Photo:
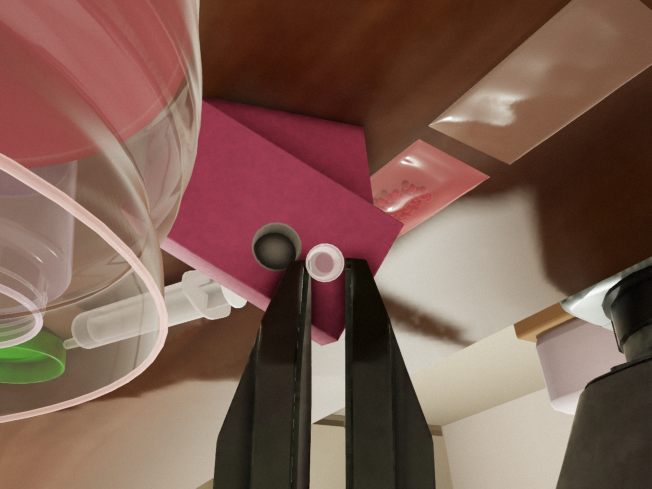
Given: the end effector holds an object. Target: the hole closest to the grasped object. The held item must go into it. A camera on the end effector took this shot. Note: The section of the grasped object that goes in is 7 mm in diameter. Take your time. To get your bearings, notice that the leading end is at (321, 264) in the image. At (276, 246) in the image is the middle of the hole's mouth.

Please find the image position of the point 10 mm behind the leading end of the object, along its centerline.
(323, 263)

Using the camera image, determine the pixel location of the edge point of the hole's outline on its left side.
(253, 245)

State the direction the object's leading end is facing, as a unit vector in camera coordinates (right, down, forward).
[-0.07, 0.06, 1.00]

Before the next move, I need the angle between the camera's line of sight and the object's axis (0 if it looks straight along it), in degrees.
4°

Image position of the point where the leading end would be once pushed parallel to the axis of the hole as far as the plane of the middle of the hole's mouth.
(320, 265)

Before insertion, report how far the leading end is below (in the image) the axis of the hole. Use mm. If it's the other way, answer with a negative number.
+4.3

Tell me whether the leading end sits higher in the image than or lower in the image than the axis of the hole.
lower

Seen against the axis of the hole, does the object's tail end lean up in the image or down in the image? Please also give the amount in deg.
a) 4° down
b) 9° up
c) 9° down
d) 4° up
c

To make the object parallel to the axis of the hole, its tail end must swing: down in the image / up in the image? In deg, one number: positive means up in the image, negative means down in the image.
+9

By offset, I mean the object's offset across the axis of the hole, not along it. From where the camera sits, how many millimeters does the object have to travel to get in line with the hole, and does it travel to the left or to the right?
10.6 mm, to the left

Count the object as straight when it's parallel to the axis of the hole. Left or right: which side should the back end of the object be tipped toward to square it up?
Right

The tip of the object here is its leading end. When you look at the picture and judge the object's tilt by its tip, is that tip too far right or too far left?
The tip is too far right.

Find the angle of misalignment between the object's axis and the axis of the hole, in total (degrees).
10°
